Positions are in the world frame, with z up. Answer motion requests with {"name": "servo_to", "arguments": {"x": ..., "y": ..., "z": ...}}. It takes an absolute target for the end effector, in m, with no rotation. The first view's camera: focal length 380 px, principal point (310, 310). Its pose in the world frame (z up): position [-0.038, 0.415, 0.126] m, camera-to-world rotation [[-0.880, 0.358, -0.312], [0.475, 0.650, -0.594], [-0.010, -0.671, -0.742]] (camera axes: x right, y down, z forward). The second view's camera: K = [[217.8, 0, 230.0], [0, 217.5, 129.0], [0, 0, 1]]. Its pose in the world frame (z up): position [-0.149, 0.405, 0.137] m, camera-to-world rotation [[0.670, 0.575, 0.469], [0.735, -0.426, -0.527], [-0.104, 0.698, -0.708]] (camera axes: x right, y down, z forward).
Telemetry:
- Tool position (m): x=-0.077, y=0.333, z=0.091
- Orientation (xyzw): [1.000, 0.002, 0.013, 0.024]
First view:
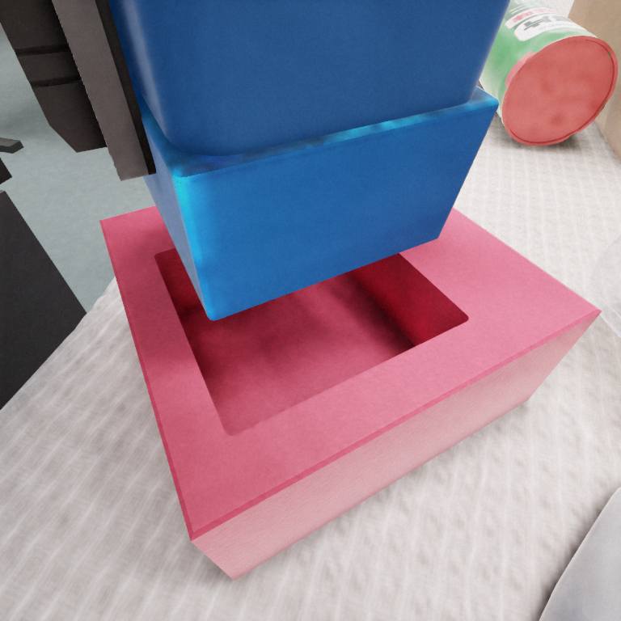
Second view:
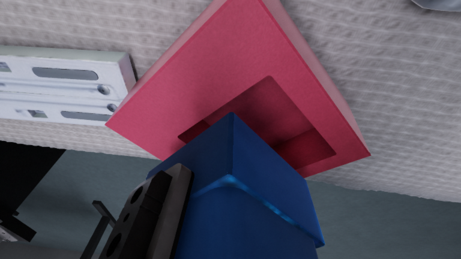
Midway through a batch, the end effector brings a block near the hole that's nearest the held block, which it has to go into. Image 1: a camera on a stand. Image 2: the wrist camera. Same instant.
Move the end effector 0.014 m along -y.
{"name": "servo_to", "arguments": {"x": -0.077, "y": 0.319, "z": 0.091}}
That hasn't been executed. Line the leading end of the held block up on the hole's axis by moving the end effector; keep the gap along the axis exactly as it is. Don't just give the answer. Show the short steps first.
Now at x=-0.077, y=0.333, z=0.091
Move by x=0.004, y=0.017, z=0.000
x: -0.077 + 0.004 = -0.073
y: 0.333 + 0.017 = 0.350
z: 0.091 + 0.000 = 0.091
Final answer: {"name": "servo_to", "arguments": {"x": -0.073, "y": 0.350, "z": 0.091}}
